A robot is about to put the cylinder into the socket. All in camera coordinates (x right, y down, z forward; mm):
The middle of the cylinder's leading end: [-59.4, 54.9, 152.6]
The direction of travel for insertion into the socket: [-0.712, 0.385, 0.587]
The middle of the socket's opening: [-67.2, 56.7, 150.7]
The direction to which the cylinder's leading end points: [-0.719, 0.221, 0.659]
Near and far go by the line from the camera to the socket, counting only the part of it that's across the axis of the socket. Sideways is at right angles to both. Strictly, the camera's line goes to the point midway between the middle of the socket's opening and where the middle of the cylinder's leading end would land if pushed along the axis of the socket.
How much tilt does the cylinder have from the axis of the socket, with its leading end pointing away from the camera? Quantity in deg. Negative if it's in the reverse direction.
4

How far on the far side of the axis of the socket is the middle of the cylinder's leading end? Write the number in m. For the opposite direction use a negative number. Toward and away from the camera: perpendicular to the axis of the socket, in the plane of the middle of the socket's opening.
0.006

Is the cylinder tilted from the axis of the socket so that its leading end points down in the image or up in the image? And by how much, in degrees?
10 degrees up
